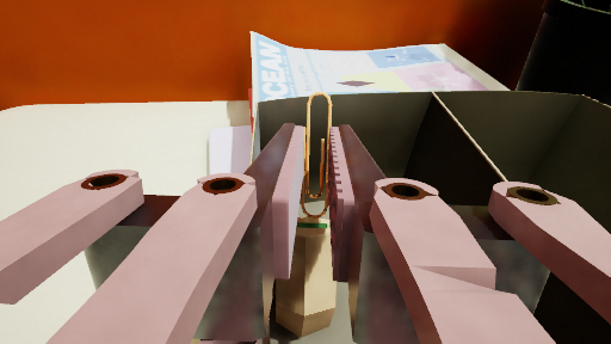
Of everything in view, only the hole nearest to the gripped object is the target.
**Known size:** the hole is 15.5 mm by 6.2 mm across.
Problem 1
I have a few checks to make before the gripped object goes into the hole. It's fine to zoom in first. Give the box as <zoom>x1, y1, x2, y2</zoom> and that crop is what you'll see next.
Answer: <zoom>240, 110, 390, 260</zoom>
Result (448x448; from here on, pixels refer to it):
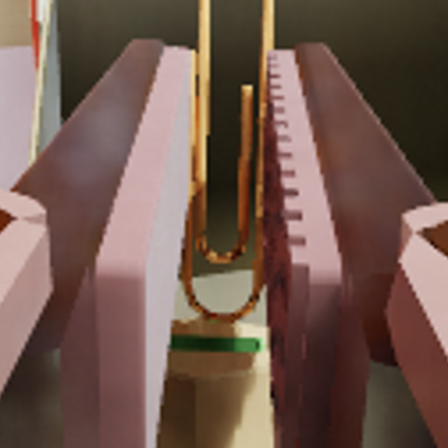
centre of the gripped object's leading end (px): (221, 322)
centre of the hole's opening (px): (201, 343)
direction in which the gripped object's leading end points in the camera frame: [-0.02, 0.98, 0.19]
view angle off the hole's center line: 72°
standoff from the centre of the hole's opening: 3.6 mm
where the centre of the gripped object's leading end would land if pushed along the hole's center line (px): (220, 349)
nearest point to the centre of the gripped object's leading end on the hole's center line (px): (202, 317)
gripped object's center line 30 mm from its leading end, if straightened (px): (225, 88)

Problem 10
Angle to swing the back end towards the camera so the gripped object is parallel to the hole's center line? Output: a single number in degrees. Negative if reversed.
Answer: -3

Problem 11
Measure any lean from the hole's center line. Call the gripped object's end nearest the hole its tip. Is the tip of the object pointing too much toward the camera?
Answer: No

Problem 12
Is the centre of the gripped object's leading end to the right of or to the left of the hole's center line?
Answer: right

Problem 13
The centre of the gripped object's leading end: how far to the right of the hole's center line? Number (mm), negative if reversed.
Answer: 2.5

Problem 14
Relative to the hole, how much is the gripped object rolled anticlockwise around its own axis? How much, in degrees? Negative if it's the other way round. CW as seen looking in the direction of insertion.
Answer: -4

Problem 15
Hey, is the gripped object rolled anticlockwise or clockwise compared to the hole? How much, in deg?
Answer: clockwise, 4°

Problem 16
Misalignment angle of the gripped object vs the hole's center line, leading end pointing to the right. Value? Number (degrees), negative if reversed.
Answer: 0

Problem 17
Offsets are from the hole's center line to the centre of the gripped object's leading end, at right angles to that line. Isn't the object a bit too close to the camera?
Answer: Yes

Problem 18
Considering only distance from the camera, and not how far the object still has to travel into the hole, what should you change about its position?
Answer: Move it farther from the camera
